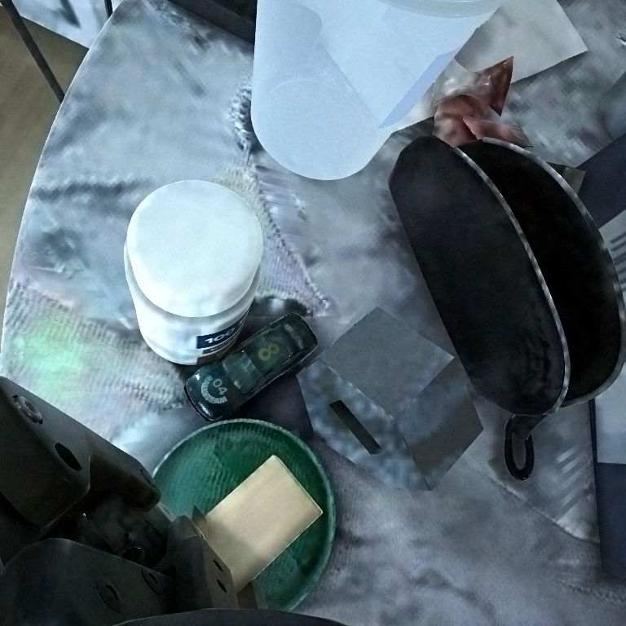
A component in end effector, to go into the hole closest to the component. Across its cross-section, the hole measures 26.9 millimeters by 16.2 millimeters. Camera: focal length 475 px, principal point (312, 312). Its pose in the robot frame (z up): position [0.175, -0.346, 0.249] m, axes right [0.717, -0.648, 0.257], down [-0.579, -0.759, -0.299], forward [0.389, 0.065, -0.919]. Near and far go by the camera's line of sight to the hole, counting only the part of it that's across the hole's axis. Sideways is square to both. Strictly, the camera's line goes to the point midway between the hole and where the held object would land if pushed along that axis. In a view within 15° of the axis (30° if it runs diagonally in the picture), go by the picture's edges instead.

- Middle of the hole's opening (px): (356, 427)
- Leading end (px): (299, 483)
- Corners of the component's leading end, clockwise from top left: (273, 453), (278, 457), (323, 512), (321, 512)
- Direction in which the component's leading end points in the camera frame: [0.75, -0.63, 0.20]
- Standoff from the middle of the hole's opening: 32.9 mm
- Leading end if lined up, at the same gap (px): (296, 486)
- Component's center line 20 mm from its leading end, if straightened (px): (256, 525)
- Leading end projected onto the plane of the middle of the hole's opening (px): (361, 421)
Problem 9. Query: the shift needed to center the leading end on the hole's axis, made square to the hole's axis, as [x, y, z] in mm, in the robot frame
[0.0, -2.1, -10.3]
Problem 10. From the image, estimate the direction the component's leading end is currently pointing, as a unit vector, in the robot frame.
[0.98, 0.00, 0.19]
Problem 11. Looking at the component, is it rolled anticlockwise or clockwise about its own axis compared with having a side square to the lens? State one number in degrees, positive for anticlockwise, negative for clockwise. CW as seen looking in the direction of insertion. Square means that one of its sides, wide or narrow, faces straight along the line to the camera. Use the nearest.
+5
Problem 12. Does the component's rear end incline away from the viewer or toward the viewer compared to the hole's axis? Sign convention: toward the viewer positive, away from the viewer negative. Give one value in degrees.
-11
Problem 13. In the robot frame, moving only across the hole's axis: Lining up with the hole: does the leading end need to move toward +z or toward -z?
-z
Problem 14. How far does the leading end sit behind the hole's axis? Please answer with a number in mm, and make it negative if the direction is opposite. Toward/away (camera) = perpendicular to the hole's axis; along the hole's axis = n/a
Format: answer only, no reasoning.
-10.5
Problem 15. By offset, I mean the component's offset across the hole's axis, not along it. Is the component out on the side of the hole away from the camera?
No
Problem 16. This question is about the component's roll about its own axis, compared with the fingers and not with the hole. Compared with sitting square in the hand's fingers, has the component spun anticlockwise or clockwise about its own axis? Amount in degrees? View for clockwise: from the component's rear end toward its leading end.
Anticlockwise, 19°
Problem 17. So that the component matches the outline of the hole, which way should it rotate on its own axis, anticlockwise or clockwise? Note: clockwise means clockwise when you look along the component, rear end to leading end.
Clockwise
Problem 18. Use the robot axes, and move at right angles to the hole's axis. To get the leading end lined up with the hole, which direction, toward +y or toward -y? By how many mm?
-y, 2.1 mm
